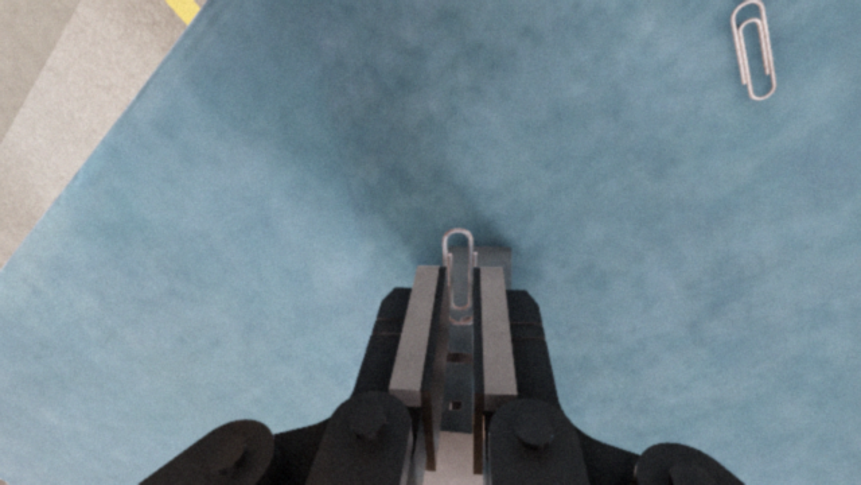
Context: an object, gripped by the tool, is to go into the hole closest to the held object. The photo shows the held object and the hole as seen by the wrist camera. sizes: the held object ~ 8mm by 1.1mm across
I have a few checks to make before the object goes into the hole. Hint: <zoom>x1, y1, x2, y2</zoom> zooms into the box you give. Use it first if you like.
<zoom>340, 240, 550, 450</zoom>
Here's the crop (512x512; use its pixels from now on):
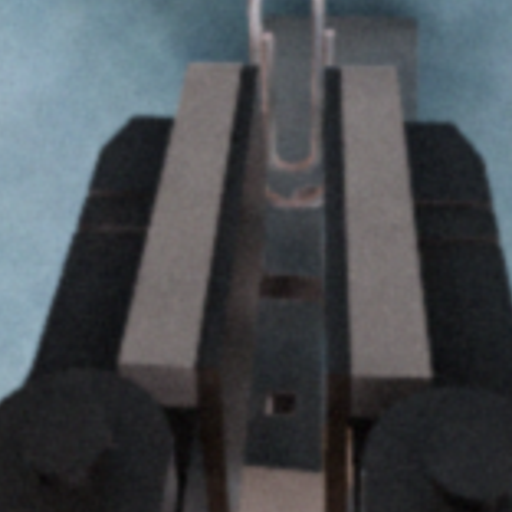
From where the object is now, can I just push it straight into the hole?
No. Twist the object 10.5 degrees clockwise, as seen from its back end. Then slide it straight in.
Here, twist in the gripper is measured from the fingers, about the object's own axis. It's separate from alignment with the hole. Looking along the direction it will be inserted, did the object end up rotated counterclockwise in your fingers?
Yes
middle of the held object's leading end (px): x=295, y=208
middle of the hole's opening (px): x=297, y=287
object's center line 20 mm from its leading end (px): x=291, y=48
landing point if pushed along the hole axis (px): x=298, y=283
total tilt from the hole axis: 2.0 degrees
